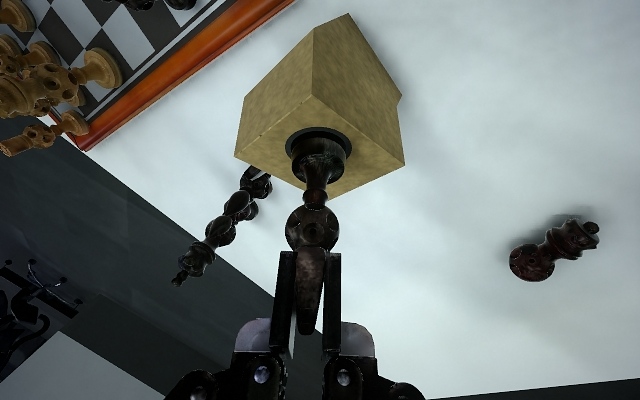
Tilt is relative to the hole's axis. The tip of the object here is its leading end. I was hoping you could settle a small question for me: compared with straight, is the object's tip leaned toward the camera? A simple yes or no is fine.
No
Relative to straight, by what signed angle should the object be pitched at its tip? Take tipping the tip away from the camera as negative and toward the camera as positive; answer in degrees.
+8°
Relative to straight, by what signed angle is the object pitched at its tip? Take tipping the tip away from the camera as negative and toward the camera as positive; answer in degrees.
-8°
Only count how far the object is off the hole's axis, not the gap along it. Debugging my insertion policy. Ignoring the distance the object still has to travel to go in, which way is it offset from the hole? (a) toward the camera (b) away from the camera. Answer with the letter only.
a
